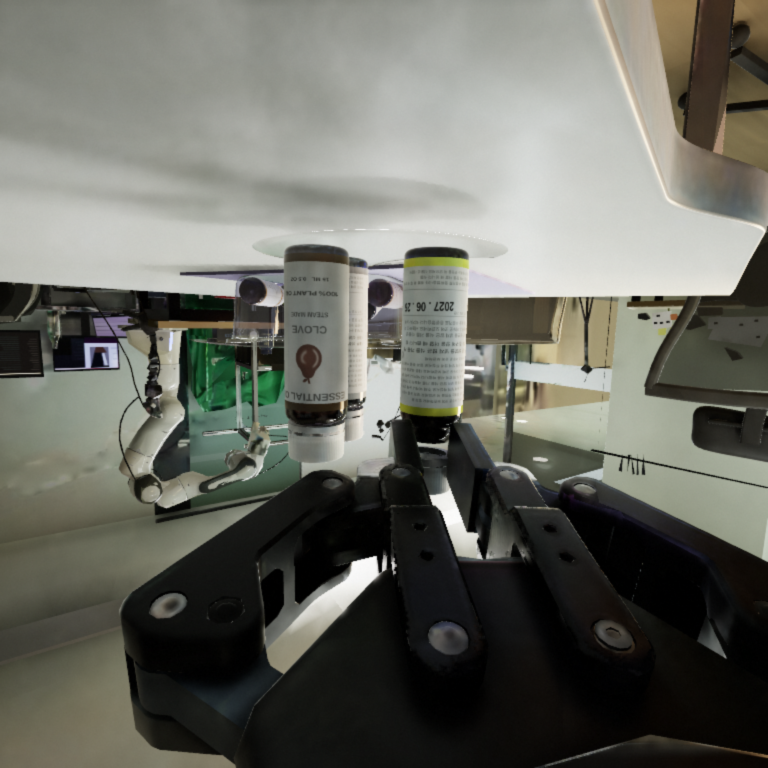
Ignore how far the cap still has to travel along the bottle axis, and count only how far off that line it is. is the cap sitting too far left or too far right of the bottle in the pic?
too far left
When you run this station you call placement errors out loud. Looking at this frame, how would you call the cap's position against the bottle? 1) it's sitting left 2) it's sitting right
1
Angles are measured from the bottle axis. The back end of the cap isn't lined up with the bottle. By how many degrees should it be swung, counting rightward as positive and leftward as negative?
+2°
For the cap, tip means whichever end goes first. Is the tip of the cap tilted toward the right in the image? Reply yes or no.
yes
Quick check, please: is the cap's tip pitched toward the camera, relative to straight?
No
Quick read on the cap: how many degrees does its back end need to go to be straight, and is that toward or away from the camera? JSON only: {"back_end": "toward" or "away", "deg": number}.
{"back_end": "away", "deg": 3}
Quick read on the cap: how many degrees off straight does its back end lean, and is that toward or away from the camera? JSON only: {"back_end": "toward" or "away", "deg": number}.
{"back_end": "toward", "deg": 3}
